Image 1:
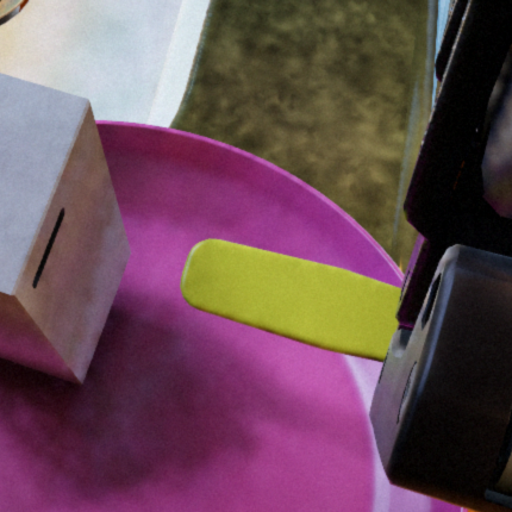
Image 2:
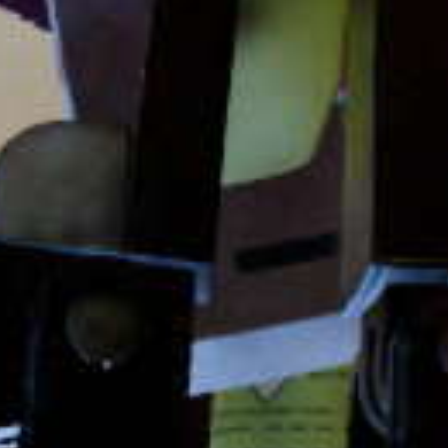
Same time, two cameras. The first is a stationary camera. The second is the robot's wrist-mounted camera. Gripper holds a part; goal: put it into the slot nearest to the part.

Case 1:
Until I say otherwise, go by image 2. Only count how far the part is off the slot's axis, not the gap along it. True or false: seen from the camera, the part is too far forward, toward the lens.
False

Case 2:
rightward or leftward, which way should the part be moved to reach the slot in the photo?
rightward

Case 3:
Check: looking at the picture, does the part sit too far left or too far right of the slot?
Too far left

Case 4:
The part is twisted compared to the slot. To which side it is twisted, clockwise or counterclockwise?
Counterclockwise
